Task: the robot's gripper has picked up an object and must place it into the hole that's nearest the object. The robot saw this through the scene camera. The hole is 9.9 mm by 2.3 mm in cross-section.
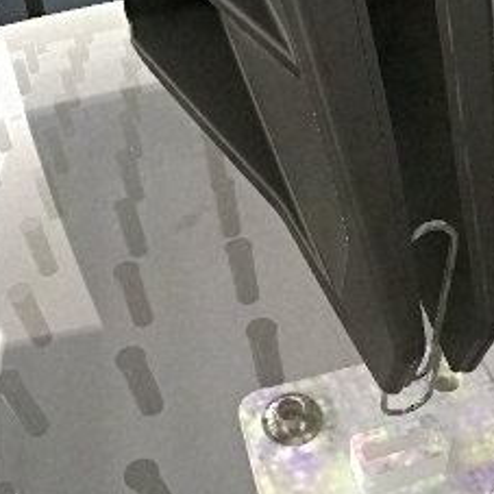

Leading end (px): x=404, y=412
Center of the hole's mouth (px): x=400, y=443
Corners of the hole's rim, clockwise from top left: x=362, y=447, x=430, y=426, x=437, y=439, x=367, y=461
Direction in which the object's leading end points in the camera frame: [-0.05, 0.78, 0.62]
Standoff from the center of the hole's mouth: 0.7 mm
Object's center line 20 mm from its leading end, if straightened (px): x=410, y=314
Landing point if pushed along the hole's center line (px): x=404, y=415

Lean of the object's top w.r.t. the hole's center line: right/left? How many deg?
3° right

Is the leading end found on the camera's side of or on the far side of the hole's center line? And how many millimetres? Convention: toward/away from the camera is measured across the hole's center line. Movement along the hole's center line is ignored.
4.7 mm to the far side

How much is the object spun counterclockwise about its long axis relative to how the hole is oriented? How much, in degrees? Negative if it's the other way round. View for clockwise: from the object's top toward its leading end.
1

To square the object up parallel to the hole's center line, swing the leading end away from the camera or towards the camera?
Towards
